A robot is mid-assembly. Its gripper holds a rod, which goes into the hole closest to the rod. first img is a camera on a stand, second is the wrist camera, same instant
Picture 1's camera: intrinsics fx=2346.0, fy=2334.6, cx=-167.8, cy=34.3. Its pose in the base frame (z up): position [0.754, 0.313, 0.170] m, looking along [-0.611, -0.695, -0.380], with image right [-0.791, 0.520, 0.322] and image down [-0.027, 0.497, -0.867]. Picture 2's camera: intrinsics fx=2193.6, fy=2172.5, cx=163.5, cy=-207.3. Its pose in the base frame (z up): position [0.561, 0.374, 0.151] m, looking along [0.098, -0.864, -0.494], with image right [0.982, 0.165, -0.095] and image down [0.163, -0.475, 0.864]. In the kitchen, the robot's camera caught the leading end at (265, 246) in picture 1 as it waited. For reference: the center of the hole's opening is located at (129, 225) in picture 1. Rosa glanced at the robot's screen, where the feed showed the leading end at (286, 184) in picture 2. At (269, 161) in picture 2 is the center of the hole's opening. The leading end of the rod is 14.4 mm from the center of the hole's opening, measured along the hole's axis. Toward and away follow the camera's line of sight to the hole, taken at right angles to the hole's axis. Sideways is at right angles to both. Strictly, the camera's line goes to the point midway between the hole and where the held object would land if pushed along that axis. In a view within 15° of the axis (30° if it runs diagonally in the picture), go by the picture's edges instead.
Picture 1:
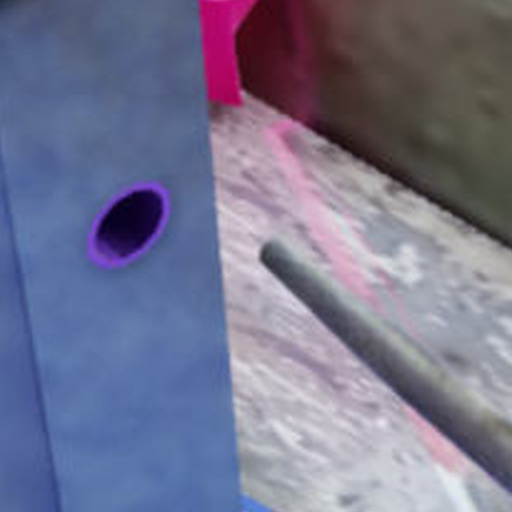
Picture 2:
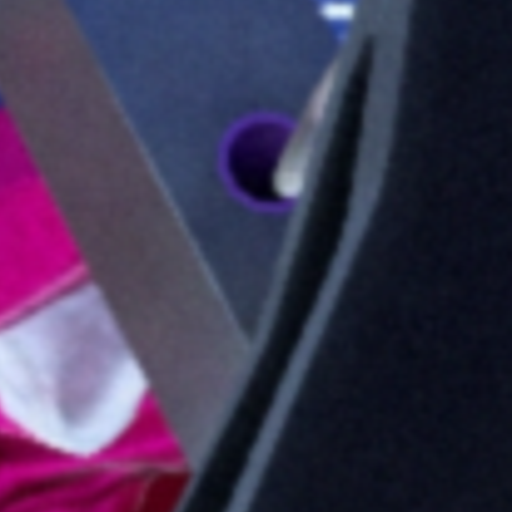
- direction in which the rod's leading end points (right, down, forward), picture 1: [-0.52, -0.50, 0.69]
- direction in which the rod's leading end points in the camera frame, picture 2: [-0.16, 0.48, 0.86]
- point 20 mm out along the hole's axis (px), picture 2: (318, 85)
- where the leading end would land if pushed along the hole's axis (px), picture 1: (165, 160)
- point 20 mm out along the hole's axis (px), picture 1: (266, 350)
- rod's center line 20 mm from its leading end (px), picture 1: (421, 380)
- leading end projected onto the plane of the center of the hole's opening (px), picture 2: (253, 234)
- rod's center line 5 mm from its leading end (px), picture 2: (299, 165)

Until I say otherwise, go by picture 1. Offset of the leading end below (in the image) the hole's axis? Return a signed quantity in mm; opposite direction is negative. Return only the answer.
-7

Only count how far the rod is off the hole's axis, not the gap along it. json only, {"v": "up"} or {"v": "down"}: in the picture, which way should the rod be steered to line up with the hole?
{"v": "down"}

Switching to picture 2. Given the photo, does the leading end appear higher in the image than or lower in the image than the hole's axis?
lower

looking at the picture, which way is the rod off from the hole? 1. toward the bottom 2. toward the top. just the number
1
